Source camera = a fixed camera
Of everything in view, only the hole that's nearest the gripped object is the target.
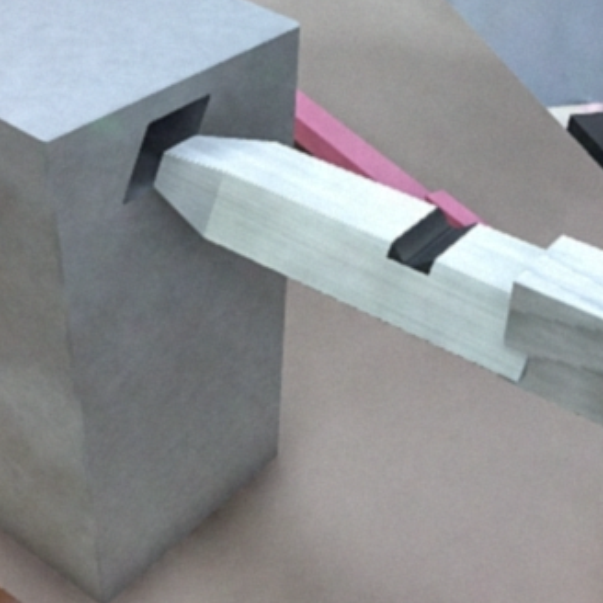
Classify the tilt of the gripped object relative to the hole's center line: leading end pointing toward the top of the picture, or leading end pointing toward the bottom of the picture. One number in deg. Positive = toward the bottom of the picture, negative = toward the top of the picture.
2.9
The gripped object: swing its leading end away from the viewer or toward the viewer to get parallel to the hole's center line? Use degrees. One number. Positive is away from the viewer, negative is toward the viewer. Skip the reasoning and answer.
-1.5
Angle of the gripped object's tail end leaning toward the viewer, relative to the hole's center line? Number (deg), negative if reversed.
1.5
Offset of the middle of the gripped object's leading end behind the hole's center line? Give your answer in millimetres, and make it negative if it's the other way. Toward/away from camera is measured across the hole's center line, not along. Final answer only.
1.1
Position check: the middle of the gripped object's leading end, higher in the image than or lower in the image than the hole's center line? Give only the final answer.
lower
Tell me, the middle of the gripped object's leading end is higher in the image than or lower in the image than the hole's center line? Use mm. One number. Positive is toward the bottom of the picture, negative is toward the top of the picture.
1.0
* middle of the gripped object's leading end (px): (173, 160)
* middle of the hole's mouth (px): (167, 148)
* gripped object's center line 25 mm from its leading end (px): (318, 222)
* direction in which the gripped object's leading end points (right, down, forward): [-0.83, -0.40, 0.40]
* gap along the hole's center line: 0.9 mm
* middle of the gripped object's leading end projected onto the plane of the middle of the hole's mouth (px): (168, 157)
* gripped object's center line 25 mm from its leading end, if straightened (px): (316, 232)
